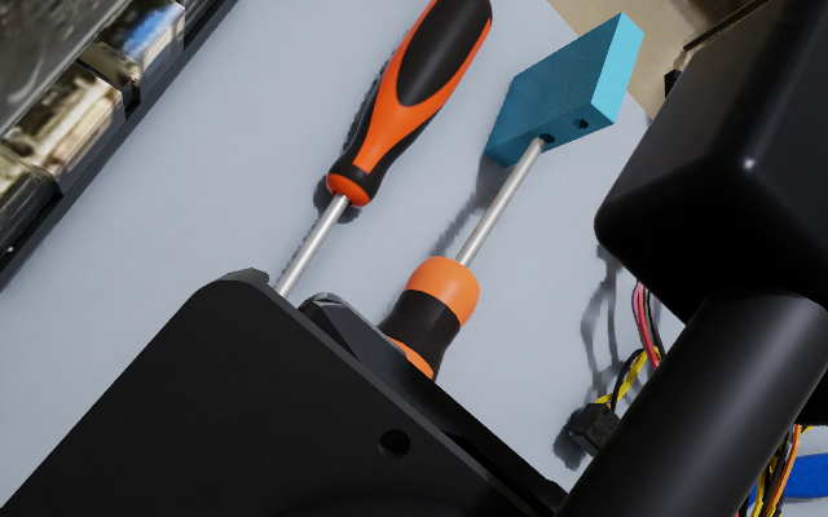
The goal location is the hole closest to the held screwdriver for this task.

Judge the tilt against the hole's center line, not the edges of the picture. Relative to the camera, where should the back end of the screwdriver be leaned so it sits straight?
Away from the camera

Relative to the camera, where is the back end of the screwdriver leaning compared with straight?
Toward the camera

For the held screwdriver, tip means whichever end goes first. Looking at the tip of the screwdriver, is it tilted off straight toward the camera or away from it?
Away

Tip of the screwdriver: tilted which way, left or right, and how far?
9° to the right

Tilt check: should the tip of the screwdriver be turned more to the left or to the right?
left

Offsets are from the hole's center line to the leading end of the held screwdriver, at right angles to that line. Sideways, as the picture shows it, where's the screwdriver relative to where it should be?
Too far left

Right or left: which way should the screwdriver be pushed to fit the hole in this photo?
It should be pushed to the right.

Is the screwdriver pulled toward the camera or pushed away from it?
pulled
